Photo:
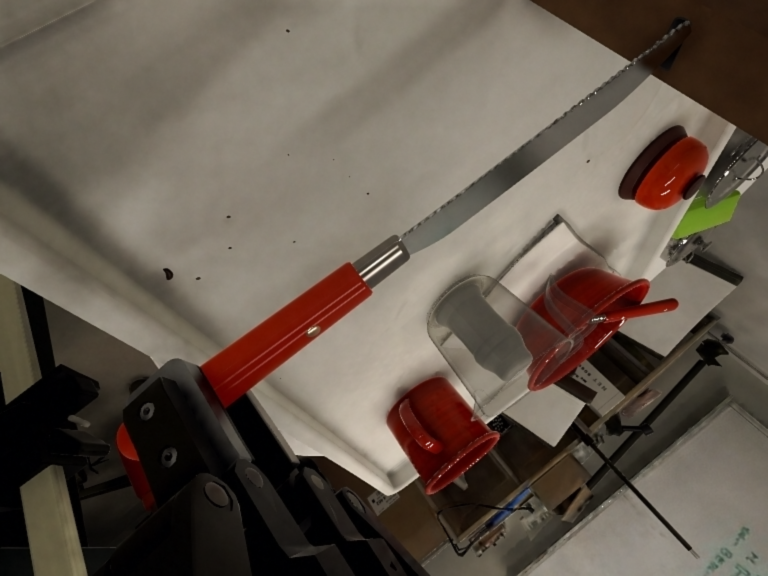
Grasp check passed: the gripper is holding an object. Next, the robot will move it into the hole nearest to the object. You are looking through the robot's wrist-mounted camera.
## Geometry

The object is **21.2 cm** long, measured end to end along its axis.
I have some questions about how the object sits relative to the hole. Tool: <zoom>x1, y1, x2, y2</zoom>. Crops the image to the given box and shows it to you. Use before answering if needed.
<zoom>488, 0, 768, 280</zoom>
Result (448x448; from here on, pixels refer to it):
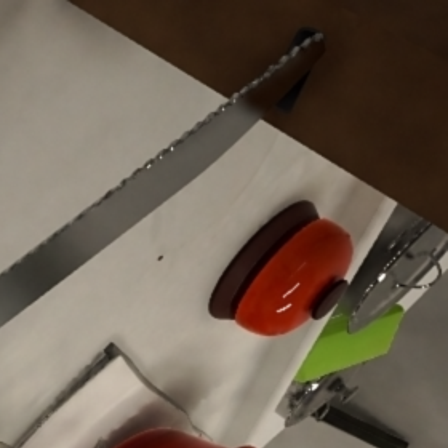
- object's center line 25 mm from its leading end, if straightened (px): (225, 121)
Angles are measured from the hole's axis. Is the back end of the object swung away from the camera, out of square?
Yes
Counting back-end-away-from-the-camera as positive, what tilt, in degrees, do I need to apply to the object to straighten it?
-4 degrees
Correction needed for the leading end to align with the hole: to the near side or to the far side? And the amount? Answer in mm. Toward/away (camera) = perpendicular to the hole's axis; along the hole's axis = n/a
11.9 mm to the far side
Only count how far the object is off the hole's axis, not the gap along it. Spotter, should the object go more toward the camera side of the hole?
No
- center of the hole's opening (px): (294, 71)
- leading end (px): (323, 47)
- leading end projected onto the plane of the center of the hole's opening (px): (340, 35)
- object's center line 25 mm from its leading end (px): (219, 126)
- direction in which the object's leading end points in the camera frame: [0.80, -0.60, 0.00]
